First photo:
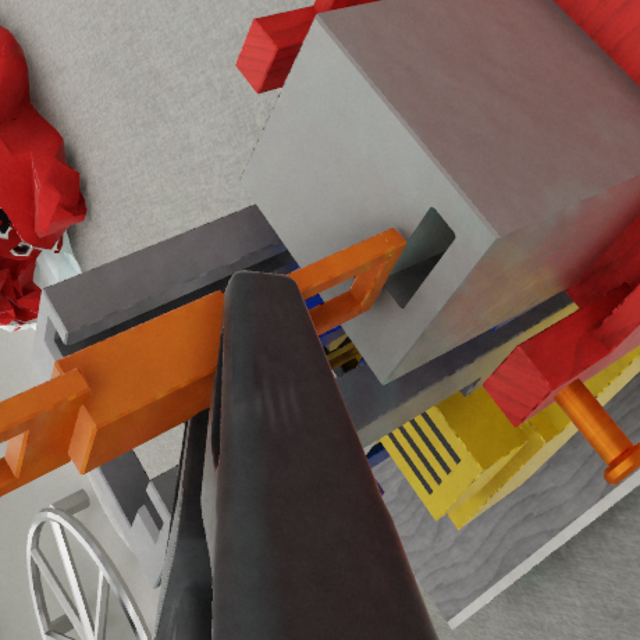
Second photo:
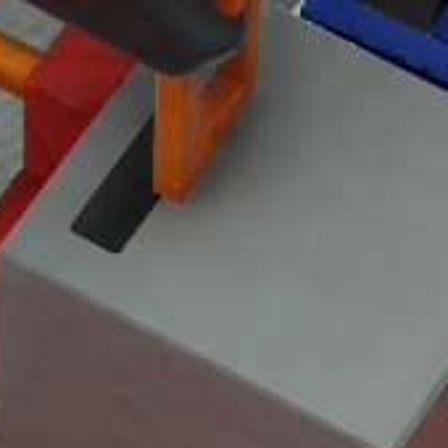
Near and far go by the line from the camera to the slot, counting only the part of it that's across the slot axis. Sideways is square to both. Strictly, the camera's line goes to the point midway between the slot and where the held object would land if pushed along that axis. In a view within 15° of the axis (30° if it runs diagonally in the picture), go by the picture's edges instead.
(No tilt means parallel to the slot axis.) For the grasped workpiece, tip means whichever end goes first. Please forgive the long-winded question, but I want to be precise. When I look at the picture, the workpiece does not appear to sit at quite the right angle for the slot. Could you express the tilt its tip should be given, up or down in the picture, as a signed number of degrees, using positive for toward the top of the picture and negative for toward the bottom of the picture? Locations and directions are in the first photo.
-1.7°
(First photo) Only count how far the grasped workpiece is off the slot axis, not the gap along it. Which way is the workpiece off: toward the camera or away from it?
Away from the camera, 6.3 mm.
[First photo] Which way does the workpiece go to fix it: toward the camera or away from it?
Toward the camera, 6.3 mm.
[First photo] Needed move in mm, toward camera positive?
6.3 mm
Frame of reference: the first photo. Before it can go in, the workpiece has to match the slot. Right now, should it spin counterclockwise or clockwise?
clockwise
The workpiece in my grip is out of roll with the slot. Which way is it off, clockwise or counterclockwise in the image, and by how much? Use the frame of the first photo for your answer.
Counterclockwise, by 4.2°.
